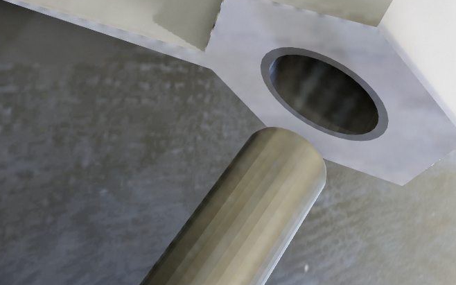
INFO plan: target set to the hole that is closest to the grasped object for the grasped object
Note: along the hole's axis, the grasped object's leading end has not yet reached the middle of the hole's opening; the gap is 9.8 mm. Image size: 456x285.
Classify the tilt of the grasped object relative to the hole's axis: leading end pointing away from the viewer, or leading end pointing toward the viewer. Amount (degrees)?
Away, 13 degrees

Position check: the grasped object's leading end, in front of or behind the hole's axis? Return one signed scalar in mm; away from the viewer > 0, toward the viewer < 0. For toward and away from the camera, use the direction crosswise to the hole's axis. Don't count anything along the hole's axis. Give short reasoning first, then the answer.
Leading end at [290, 156], hole at [322, 96]
Gap along the axis ≈ 9.8 mm
Pushed straight in, it lands at [334, 81]
Its miss has a component of 18.4 px toward the viewer
Scale that way ≈ 4.69 px/mm
Offset = 18.4 / 4.69 = 3.9 mm
Answer: -3.9

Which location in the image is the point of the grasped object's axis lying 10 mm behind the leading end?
[239, 231]

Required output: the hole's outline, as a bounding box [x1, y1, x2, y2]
[269, 54, 378, 134]

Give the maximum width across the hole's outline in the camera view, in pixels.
122 px

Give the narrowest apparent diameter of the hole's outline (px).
59 px

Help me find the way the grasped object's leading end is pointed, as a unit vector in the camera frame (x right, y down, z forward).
[0.47, -0.61, 0.64]

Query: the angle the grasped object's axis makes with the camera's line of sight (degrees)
53 degrees

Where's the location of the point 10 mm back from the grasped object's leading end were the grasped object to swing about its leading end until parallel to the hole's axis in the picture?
[239, 243]
